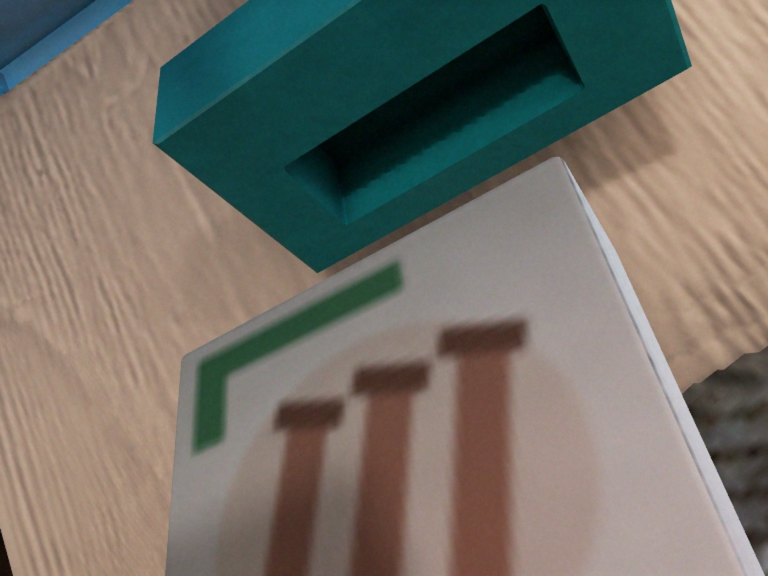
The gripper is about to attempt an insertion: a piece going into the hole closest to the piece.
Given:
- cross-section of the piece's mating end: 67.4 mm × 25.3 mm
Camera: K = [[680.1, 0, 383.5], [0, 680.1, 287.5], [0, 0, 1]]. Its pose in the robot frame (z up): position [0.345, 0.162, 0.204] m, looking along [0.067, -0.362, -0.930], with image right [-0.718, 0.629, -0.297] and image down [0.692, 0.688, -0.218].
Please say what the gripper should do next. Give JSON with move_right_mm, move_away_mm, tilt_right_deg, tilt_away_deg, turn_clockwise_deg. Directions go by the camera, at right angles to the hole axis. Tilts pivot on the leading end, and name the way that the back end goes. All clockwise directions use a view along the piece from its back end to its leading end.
{"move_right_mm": 15.3, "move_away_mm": 18.4, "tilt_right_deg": 0, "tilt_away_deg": 0, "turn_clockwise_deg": 0}
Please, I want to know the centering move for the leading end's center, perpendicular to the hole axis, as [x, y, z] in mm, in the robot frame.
[-7.5, 11.8, -19.4]
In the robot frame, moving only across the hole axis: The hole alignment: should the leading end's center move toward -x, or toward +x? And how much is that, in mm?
-x, 7.5 mm
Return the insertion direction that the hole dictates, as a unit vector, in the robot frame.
[-0.39, -0.85, -0.36]
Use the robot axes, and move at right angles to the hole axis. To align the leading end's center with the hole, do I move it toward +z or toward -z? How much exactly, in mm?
-z, 19.4 mm
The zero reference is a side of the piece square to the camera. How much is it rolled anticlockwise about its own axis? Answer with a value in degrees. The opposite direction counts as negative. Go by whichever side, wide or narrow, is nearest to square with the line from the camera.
26
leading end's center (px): (391, 303)
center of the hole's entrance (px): (431, 128)
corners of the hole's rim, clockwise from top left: (281, 168), (544, 1), (586, 88), (345, 226)
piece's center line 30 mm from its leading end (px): (423, 483)
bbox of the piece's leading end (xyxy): [178, 149, 616, 408]
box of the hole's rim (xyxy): [281, 1, 586, 226]
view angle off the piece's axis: 53°
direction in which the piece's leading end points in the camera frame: [-0.14, -0.77, 0.62]
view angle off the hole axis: 40°
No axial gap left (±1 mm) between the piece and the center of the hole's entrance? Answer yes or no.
no
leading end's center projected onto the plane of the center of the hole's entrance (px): (348, 80)
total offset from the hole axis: 23.9 mm
